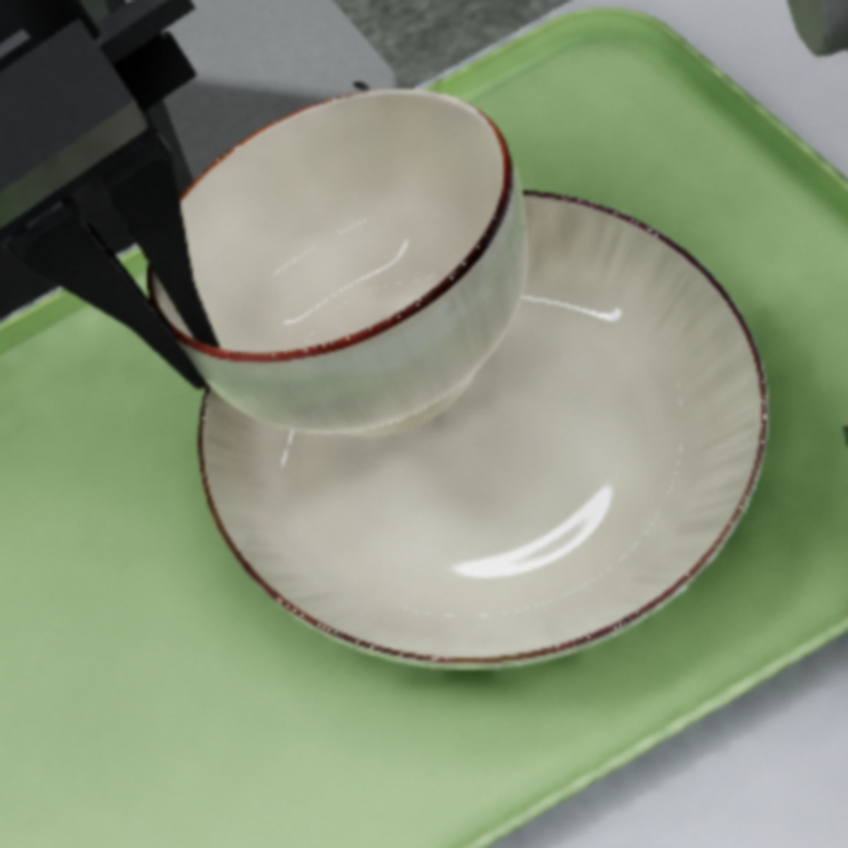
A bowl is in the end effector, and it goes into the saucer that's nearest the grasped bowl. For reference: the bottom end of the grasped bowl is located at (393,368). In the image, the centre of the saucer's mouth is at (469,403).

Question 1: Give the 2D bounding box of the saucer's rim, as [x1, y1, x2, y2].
[204, 194, 758, 655]
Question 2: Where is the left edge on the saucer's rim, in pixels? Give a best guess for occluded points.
(204,460)
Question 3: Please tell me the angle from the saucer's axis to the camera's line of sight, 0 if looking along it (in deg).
33 degrees
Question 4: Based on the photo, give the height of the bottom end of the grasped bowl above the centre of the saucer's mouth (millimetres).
8.1 mm
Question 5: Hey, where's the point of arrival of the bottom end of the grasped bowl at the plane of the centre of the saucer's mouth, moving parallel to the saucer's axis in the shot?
(396,382)
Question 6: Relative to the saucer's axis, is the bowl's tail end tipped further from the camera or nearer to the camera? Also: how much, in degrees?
further, 11 degrees
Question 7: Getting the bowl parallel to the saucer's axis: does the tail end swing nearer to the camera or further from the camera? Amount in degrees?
nearer, 11 degrees
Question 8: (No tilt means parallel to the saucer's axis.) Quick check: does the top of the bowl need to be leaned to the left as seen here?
No.
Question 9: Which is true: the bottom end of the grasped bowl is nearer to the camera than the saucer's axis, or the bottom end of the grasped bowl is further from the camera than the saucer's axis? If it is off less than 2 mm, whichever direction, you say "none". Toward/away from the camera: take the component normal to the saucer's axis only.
further
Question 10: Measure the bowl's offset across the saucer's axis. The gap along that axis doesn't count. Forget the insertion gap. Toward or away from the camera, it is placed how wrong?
Too far away from the camera
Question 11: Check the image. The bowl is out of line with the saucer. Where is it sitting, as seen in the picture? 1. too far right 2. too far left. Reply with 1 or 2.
2
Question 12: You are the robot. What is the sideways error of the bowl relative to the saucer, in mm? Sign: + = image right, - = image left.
-21.4 mm
